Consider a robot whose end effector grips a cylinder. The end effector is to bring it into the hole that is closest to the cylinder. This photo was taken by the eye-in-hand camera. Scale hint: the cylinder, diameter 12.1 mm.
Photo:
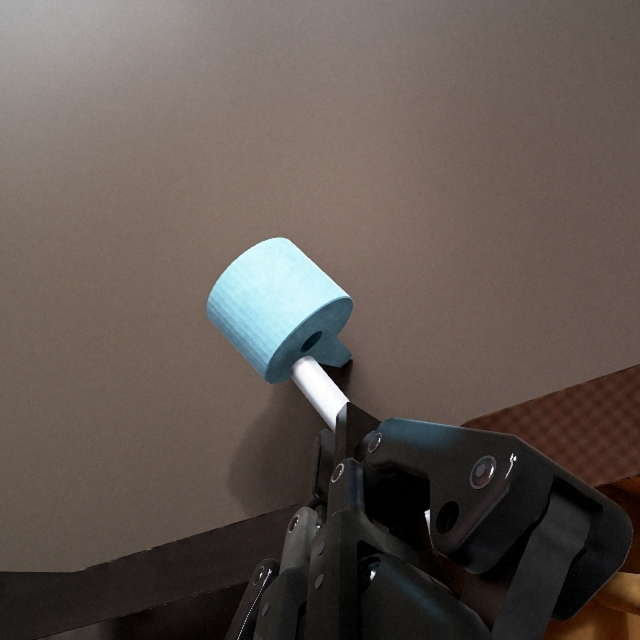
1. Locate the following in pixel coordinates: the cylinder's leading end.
(300, 366)
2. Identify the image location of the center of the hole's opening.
(311, 341)
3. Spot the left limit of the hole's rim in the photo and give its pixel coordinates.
(300, 352)
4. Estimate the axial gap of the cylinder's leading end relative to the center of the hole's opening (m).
0.006 m
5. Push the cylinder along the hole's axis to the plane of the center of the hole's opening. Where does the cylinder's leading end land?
(290, 355)
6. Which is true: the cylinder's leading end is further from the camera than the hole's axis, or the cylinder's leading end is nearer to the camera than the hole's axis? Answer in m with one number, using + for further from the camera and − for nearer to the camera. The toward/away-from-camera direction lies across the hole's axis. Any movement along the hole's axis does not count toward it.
-0.007
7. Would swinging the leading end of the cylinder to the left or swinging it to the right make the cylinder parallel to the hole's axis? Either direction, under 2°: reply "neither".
left
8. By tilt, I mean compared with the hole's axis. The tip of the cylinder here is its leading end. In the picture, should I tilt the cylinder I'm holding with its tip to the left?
Yes
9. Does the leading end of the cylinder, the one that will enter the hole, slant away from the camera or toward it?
away
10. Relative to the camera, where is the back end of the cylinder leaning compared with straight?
Toward the camera
